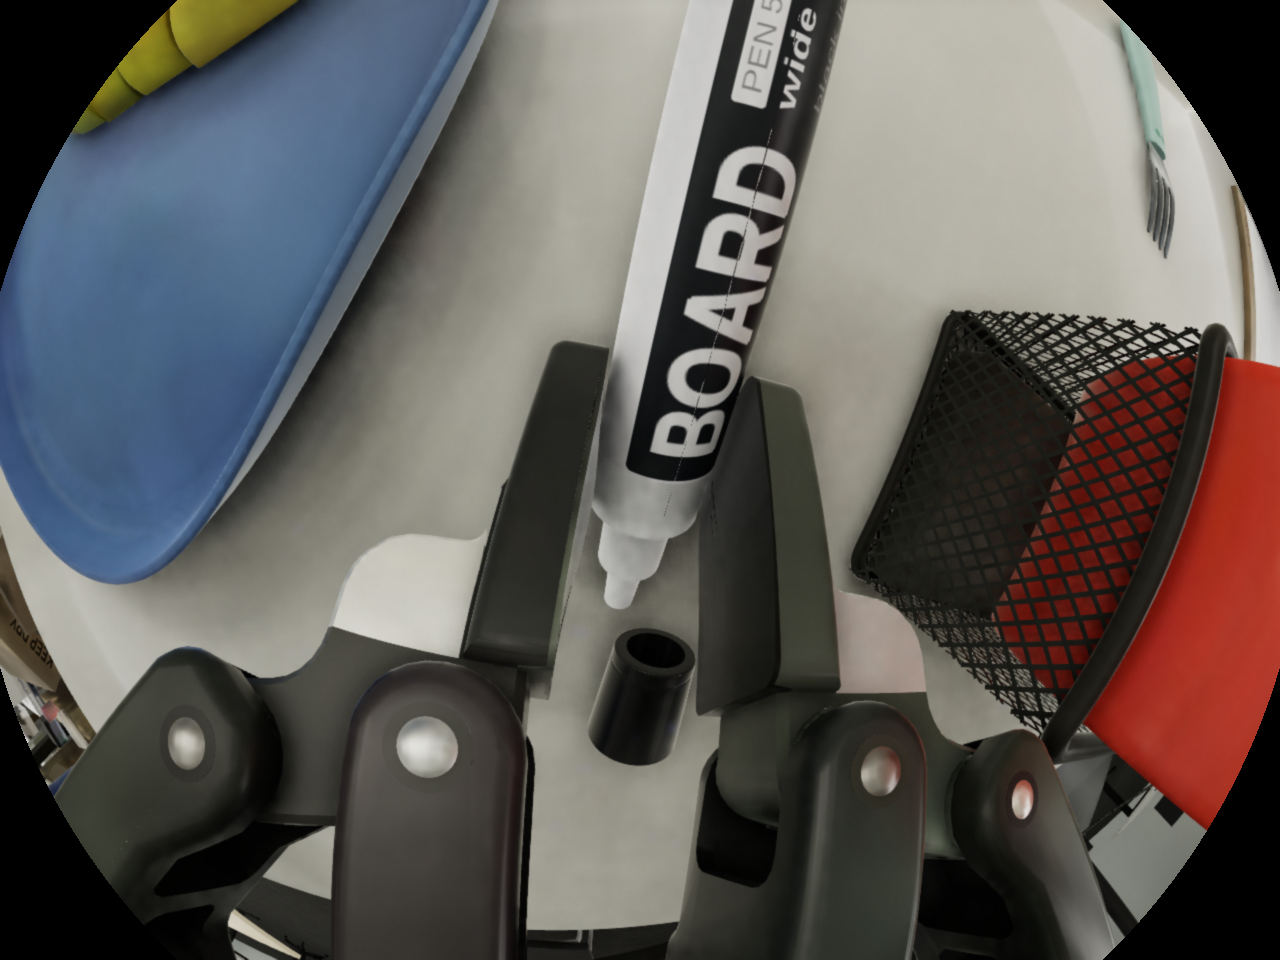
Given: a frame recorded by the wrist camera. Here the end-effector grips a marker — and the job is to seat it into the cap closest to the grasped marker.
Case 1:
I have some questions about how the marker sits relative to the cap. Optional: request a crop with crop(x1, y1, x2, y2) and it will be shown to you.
crop(480, 420, 780, 720)
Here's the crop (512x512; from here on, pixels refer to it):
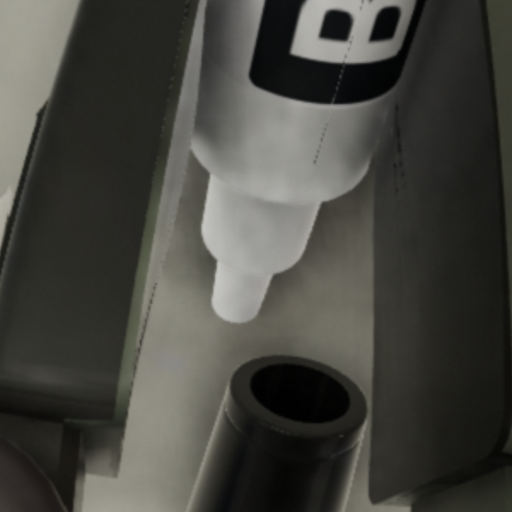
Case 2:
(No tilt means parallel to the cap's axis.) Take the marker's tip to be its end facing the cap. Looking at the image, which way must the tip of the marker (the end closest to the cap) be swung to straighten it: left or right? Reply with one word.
right
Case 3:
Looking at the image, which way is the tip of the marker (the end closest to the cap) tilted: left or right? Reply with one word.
left
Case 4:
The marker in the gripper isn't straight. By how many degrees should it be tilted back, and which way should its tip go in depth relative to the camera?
22°, tip toward the camera
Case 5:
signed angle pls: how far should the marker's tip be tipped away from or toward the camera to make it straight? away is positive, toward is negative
-22°
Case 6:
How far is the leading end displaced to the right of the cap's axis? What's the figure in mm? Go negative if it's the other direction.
-9
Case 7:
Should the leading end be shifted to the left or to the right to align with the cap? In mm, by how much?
9 mm right
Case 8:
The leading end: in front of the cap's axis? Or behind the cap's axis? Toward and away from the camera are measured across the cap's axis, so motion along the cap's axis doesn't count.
behind
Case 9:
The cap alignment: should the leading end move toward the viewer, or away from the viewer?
toward
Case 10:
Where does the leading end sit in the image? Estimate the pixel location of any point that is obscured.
x=234, y=309
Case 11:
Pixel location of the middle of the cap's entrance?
x=300, y=392
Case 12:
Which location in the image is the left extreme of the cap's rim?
x=250, y=380
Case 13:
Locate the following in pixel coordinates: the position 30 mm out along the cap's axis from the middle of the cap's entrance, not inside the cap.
x=370, y=128
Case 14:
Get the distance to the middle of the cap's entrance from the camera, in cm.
8.6 cm
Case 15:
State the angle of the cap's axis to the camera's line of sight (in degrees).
56
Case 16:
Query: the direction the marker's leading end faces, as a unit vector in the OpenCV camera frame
[-0.19, 0.79, 0.58]
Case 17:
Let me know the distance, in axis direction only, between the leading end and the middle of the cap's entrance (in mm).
6
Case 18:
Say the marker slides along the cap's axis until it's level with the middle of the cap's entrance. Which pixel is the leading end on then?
x=225, y=351
